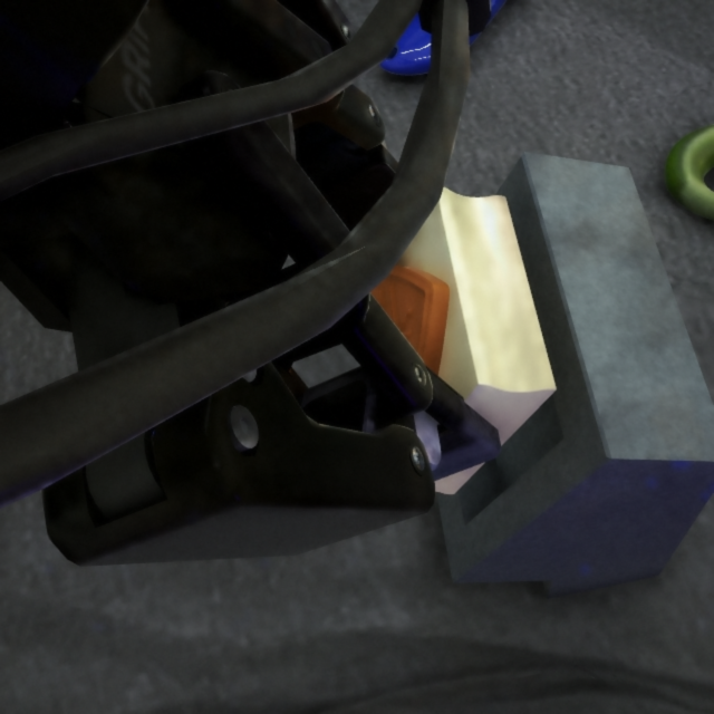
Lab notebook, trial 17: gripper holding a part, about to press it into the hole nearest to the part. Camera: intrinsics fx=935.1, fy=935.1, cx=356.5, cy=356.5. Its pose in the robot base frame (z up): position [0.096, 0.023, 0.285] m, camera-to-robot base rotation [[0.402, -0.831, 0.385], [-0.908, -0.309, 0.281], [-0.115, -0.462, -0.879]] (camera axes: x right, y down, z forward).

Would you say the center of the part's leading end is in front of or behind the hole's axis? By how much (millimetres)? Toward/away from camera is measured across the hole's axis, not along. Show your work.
Leading end at [479, 349], hole at [488, 390]
Gap along the axis ≈ 10.2 mm
Pushed straight in, it lands at [517, 352]
Its miss has a component of 27.2 px toward the viewer
Scale that way ≈ 1.98 px/mm
Offset = 27.2 / 1.98 = 13.7 mm
Final answer: In front, 13.7 mm

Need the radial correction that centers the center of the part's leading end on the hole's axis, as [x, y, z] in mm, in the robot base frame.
[-5.0, 5.4, -15.0]

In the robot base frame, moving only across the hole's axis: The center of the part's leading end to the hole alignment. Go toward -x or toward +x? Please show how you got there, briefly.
Move toward the bottom of the picture ≈ 9.6 mm, along [-0.86, -0.26, -0.45]
Move away from the viewer ≈ 13.7 mm, along [0.24, 0.58, -0.78]
x: 9.6 × -0.86 + 13.7 × 0.24 = -5.0 mm
Final answer: -x

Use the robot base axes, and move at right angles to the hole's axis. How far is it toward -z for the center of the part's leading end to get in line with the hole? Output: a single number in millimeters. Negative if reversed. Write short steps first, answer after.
Move toward the bottom of the picture ≈ 9.6 mm, along [-0.86, -0.26, -0.45]
Move away from the viewer ≈ 13.7 mm, along [0.24, 0.58, -0.78]
z: 9.6 × -0.45 + 13.7 × -0.78 = -15.0 mm
Final answer: 15.0

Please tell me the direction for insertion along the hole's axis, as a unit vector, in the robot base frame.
[0.46, -0.78, -0.43]

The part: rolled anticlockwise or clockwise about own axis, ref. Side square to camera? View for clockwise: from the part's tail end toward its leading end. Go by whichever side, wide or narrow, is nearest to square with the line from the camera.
Anticlockwise
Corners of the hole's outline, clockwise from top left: [513, 245], [564, 438], [464, 525], [431, 353]
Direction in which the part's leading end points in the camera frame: [0.94, 0.08, 0.34]
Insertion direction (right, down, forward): [0.94, 0.06, 0.34]
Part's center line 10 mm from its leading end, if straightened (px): [440, 347]
